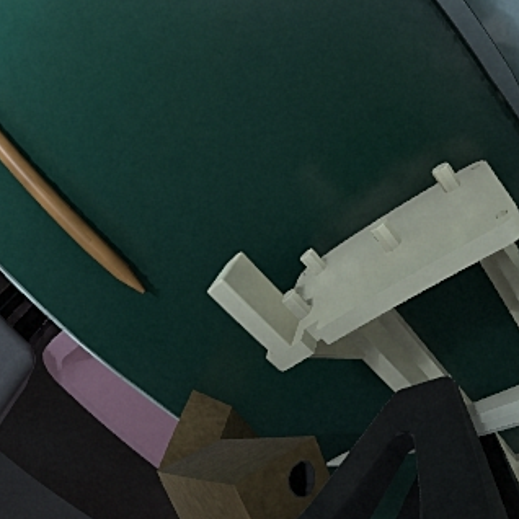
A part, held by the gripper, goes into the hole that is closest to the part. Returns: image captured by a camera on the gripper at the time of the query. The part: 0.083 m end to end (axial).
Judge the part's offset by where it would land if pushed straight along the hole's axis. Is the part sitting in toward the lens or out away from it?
out

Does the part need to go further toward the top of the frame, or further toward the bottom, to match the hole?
Further toward the bottom

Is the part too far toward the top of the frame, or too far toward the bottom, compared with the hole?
Too far toward the top

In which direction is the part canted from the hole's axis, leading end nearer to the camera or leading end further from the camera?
Nearer

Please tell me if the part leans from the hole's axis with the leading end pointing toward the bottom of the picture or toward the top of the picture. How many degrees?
Down, 13 degrees

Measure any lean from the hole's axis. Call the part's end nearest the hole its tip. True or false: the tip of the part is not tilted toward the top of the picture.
True
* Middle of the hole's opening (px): [302, 478]
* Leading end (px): [328, 464]
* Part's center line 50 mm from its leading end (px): [502, 411]
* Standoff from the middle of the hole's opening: 3 mm
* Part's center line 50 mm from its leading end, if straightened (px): [501, 461]
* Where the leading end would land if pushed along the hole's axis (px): [319, 464]
